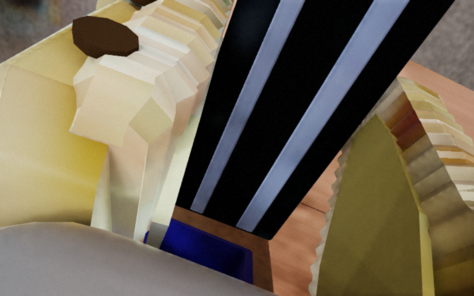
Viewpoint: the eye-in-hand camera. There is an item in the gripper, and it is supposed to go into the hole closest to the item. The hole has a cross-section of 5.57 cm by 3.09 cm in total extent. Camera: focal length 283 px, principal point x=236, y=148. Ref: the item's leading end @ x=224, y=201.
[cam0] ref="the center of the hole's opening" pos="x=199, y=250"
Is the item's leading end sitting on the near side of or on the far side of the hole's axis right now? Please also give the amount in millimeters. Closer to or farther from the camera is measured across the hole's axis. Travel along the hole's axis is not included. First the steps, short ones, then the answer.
Leading end at x=224, y=201, hole at x=199, y=250
Gap along the axis ≈ 33.4 mm
Pushed straight in, it lands at x=200, y=249
Its miss has a component of 2.3 px to the far side
Scale that way ≈ 1.2 px/mm
Offset = 2.3 / 1.2 = 1.9 mm
So: far side, 1.9 mm
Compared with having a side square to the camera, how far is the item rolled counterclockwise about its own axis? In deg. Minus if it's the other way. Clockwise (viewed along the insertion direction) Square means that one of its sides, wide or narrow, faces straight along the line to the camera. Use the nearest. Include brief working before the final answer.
Across its leading end, its midline runs from x=175, y=182 to x=271, y=220
Square to the camera, that would run from x=178, y=177 to x=270, y=226
So it's rolled about 10° counterclockwise
So: 10
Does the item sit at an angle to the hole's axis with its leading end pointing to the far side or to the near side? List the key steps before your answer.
If it were straight, the item would be seen about 61° from end-on
It's seen about 45° from end-on
Its tail end leans 61 - 45 = 16° to the near side, so its leading end points to the far side
So: far side
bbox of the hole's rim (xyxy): [142, 216, 244, 290]
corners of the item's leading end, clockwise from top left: x=183, y=165, x=272, y=200, x=270, y=242, x=165, y=203
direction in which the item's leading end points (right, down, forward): [-0.36, 0.75, 0.56]
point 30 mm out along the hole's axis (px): x=220, y=208
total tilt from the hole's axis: 16°
